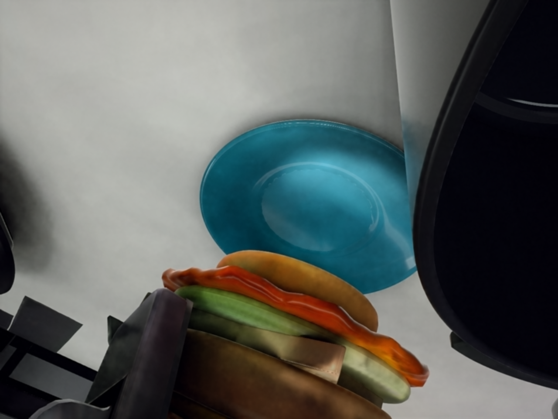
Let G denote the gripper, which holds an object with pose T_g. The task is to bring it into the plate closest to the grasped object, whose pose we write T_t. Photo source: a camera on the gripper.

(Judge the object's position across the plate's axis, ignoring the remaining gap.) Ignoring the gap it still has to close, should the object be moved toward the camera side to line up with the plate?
No
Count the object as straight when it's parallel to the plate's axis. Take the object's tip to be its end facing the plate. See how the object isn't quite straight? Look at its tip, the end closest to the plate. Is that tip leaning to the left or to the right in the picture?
Right
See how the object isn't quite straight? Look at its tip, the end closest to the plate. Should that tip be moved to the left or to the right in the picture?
Left
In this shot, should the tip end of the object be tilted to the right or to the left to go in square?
It should be tilted to the left.
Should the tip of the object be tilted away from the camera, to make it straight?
Yes
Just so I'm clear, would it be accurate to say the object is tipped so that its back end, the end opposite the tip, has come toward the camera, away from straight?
No
